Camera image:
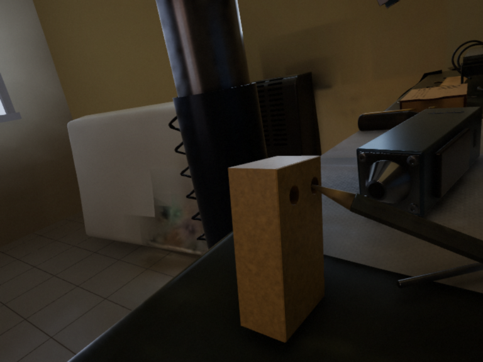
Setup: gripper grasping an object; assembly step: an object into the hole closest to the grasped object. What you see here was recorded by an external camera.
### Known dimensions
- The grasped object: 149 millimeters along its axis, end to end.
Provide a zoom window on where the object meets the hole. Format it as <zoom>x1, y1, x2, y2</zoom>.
<zoom>260, 120, 420, 280</zoom>
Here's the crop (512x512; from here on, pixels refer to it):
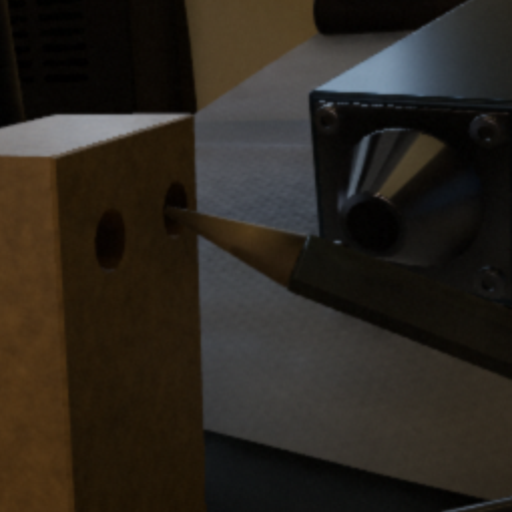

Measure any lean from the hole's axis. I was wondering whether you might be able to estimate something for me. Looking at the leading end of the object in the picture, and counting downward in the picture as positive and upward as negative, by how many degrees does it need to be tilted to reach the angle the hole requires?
+17.8°

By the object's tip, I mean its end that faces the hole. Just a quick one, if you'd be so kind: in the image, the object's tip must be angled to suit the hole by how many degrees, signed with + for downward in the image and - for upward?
+17.8°

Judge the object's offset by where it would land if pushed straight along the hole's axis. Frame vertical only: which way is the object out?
Toward the top

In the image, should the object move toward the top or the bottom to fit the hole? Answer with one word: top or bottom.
bottom

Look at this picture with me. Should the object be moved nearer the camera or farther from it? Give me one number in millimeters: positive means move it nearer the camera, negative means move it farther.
+5.0 mm

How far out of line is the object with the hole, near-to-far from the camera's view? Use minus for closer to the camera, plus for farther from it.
+5.0 mm

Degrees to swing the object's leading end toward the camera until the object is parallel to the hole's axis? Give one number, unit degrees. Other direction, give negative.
-17.3

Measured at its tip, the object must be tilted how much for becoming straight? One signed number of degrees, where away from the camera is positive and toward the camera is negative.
+17.3°

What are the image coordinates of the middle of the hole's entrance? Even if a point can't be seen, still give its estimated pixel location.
[110, 240]

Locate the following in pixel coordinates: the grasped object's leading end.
[165, 209]

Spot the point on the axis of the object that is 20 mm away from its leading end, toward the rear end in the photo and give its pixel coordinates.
[330, 273]

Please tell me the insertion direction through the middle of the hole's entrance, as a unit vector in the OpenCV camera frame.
[-0.80, -0.04, 0.59]

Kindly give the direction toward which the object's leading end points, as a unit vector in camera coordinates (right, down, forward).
[-0.88, -0.36, 0.32]

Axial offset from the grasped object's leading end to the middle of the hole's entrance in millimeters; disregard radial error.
4.6 mm
